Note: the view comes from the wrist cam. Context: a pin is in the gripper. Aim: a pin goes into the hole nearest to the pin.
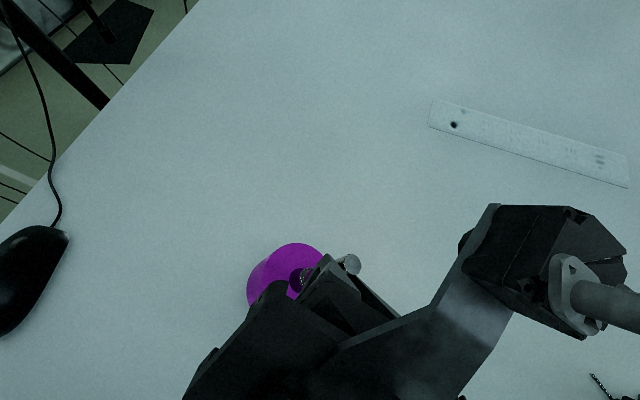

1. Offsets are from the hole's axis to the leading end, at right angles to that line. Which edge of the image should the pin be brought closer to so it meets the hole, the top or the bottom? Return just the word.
top
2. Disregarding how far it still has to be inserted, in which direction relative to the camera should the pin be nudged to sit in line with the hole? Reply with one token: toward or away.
away
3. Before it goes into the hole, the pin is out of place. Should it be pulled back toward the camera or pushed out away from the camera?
Pushed out
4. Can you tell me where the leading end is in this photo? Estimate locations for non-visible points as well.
(309, 279)
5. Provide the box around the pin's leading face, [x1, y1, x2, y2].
[298, 267, 319, 291]
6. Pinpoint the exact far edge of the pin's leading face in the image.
(318, 275)
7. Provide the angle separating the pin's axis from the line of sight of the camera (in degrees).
27°
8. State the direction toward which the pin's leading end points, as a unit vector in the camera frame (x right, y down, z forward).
[-0.47, 0.40, 0.79]
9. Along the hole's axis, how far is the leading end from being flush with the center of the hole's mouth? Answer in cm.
2.0 cm
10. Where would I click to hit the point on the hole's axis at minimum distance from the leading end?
(310, 276)
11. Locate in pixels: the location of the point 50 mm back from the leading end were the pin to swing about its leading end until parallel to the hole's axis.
(341, 267)
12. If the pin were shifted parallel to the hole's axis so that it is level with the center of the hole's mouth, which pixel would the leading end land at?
(299, 283)
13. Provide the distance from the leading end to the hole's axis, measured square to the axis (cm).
0.2 cm
